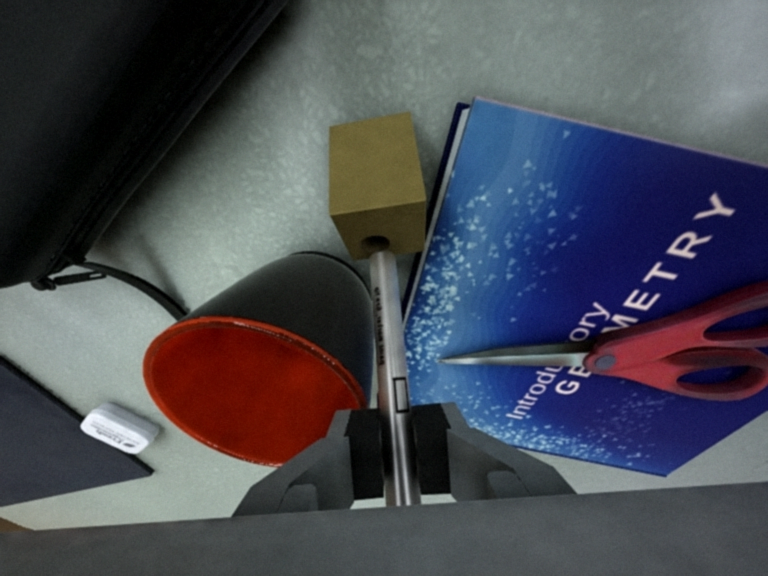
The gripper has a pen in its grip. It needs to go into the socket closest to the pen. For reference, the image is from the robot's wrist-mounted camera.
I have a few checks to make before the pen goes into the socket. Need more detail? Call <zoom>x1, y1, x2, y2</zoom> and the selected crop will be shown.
<zoom>300, 200, 450, 350</zoom>
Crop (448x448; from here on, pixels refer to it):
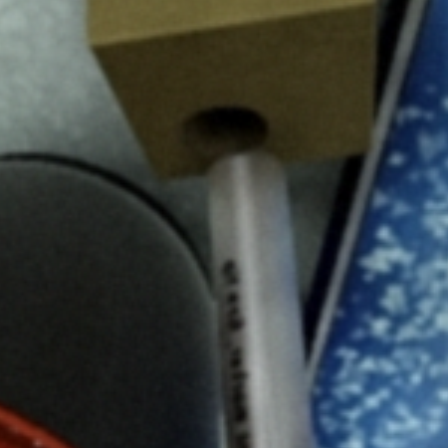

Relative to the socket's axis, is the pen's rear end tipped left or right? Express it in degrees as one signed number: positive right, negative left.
0

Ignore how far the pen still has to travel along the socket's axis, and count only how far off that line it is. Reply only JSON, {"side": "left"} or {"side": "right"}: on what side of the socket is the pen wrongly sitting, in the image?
{"side": "right"}

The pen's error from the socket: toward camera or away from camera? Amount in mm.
Away from camera, 5.4 mm.

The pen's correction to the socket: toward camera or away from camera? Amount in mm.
Toward camera, 5.4 mm.
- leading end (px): (245, 167)
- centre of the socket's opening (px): (224, 132)
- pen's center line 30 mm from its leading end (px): (263, 375)
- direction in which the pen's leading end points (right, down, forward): [-0.08, -0.92, 0.39]
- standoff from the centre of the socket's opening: 2.5 mm
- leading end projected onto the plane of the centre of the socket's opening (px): (244, 152)
